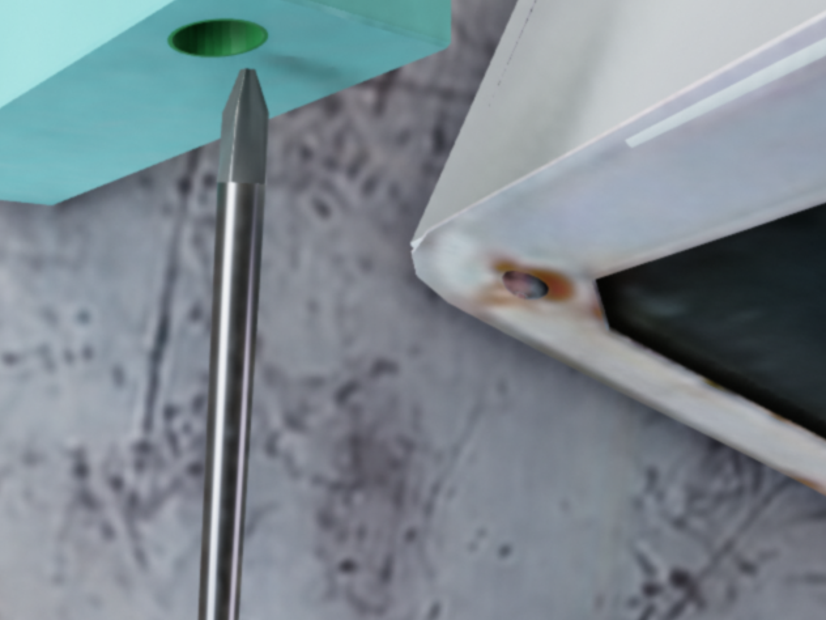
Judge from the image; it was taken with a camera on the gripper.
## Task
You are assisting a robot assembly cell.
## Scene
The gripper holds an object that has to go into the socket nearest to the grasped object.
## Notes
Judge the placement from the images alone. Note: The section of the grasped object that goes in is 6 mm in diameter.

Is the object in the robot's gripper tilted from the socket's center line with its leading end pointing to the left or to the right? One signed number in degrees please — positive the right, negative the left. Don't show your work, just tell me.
+5
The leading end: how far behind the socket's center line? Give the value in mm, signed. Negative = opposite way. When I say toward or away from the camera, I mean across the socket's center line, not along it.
+3.1
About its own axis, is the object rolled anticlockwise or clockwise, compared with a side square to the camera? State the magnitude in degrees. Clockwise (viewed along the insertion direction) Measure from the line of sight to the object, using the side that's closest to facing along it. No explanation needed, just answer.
clockwise, 24°
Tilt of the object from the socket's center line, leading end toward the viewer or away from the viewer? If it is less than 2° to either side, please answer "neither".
toward
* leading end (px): (247, 69)
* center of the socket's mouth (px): (217, 38)
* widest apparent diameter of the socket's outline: 91 px
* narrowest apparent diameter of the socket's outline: 35 px
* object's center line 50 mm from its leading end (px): (225, 492)
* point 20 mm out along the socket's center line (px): (223, 229)
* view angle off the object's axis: 83°
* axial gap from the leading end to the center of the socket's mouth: 2.3 mm
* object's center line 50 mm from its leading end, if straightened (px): (259, 506)
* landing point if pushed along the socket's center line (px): (247, 47)
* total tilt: 12°
